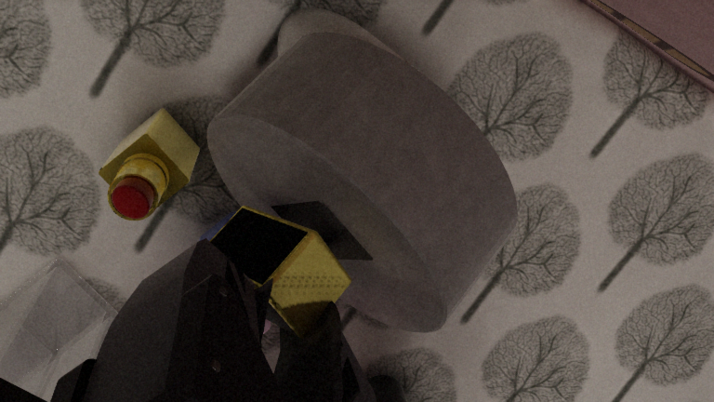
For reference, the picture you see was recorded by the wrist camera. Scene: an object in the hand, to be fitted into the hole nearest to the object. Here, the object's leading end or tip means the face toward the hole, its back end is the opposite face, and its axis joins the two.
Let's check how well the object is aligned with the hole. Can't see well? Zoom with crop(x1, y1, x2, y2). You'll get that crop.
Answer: crop(220, 140, 450, 370)
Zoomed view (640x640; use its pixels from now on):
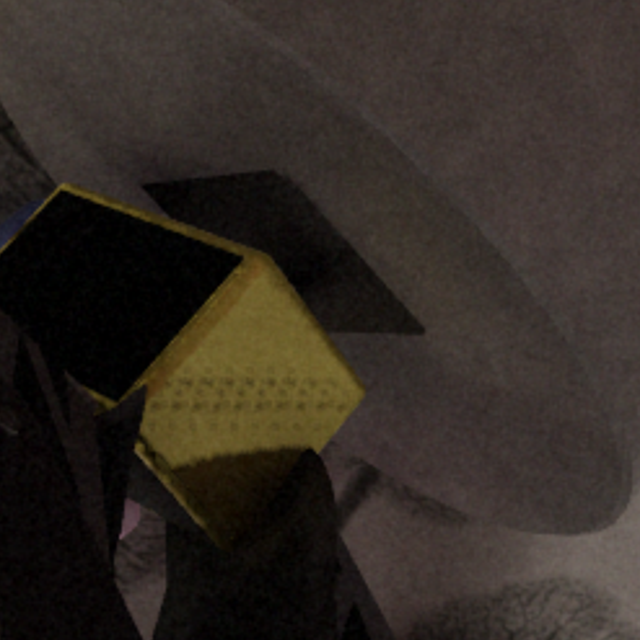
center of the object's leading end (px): (217, 280)
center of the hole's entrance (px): (277, 255)
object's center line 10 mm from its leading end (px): (152, 354)
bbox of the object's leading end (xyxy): [68, 175, 375, 391]
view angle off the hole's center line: 71 degrees
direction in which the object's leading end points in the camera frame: [0.61, -0.71, 0.35]
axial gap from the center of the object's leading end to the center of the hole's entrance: 7.0 mm
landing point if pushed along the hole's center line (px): (262, 231)
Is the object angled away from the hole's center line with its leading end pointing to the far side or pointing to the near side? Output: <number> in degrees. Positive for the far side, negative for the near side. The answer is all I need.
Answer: -1
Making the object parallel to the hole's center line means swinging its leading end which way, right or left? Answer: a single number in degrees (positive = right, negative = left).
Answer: 1
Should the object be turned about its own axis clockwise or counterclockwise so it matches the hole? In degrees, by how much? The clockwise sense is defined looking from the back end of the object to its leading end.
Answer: 19 degrees counterclockwise
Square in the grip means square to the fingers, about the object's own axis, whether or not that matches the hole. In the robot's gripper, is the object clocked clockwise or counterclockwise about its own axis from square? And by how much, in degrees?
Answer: 10 degrees clockwise
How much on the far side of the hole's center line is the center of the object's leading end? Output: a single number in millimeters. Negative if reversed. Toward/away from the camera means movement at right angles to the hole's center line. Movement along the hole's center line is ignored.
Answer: -2.6
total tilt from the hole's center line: 2 degrees
